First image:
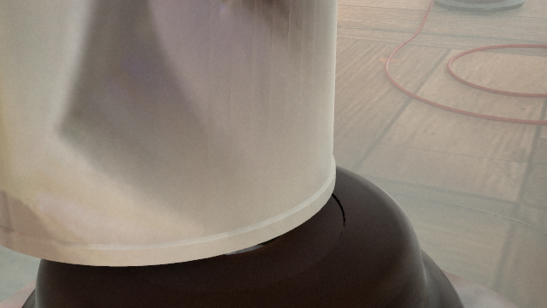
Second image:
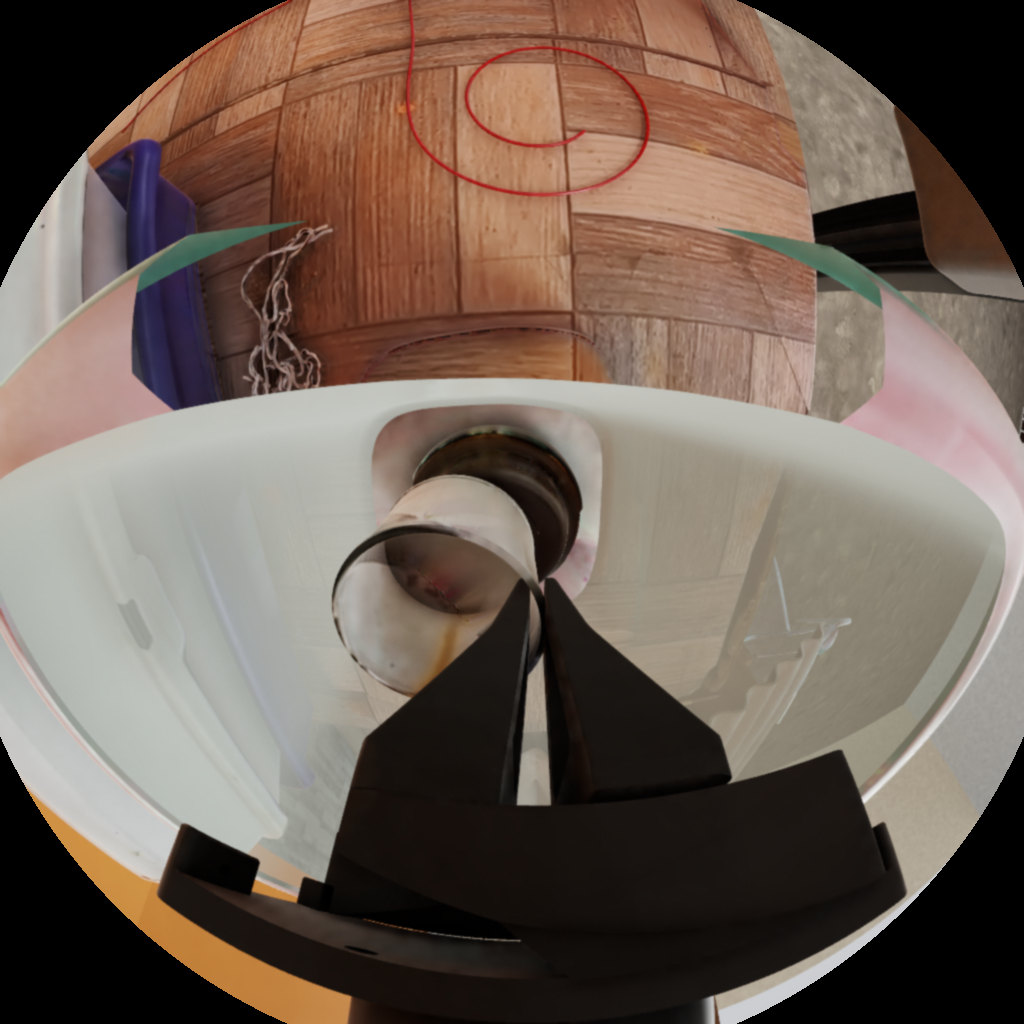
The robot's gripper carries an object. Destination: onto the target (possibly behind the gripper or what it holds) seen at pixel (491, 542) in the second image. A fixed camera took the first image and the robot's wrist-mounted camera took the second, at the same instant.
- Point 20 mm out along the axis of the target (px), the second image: (490, 568)
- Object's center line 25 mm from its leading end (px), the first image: (149, 34)
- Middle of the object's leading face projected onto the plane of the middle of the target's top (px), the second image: (458, 543)
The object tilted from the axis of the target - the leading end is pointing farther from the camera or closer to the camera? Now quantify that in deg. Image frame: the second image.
Farther, 5 degrees
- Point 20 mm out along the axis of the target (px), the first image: (221, 107)
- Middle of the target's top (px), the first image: (229, 214)
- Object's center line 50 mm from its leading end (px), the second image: (438, 620)
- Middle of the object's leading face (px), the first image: (159, 174)
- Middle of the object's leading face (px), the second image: (457, 549)
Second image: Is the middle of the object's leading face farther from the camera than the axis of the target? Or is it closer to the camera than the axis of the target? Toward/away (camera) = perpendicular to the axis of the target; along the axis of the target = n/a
Farther
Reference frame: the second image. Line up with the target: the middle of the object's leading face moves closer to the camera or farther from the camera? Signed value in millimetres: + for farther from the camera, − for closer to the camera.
-2.7
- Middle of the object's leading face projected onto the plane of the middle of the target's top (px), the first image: (162, 199)
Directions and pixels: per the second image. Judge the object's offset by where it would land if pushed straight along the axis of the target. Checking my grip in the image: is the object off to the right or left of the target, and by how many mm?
Left, 13.9 mm
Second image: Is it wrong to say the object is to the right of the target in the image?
Yes
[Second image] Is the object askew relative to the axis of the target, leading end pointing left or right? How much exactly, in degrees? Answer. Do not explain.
Right, 1 degree
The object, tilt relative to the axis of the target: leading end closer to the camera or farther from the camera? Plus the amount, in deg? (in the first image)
Closer, 4 degrees
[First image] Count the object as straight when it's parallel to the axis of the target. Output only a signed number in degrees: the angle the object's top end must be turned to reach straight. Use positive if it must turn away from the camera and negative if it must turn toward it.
-4
